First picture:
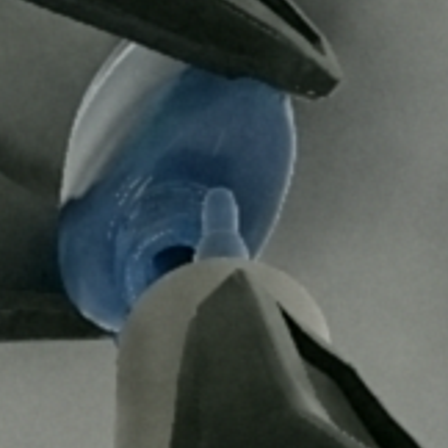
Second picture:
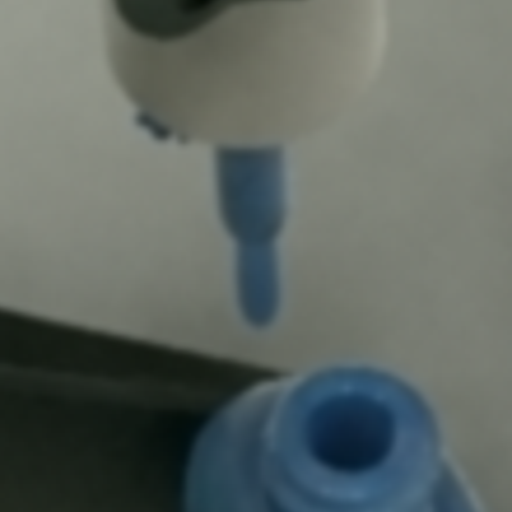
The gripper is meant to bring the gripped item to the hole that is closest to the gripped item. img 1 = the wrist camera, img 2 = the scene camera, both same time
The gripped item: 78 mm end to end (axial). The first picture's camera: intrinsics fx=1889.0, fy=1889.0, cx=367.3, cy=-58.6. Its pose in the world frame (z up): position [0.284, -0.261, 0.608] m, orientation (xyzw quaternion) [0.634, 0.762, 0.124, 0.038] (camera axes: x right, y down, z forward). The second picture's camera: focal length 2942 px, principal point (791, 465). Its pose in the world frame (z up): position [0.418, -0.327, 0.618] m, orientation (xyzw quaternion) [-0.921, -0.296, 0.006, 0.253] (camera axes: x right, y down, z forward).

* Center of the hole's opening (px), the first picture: (179, 276)
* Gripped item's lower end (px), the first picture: (219, 195)
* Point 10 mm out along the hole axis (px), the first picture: (179, 320)
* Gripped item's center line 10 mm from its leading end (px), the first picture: (220, 235)
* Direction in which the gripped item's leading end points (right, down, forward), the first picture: [-0.09, -0.23, 0.97]
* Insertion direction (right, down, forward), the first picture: [-0.10, -0.24, 0.97]
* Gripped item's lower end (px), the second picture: (259, 321)
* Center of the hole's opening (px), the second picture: (350, 431)
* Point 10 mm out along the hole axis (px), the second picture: (351, 359)
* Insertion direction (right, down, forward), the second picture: [-0.14, 0.47, 0.87]
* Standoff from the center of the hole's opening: 2.1 mm
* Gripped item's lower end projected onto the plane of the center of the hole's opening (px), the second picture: (260, 336)
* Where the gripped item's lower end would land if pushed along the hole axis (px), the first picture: (218, 187)

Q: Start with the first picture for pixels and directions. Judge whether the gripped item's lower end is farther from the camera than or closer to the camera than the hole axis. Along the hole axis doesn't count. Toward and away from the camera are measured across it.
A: Closer

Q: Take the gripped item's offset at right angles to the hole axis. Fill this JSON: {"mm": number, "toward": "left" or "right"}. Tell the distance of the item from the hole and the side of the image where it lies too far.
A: {"mm": 4.1, "toward": "right"}

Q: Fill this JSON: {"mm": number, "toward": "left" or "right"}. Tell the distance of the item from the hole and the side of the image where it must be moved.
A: {"mm": 4.1, "toward": "left"}

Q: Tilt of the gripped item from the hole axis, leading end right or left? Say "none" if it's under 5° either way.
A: none

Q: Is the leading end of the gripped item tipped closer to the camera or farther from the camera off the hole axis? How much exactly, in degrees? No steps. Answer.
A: 0.2° farther

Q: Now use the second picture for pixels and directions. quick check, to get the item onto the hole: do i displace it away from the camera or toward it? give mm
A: toward the camera, 7.7 mm

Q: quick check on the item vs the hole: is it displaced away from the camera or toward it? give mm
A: away from the camera, 7.7 mm

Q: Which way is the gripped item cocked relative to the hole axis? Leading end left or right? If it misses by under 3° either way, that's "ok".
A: ok
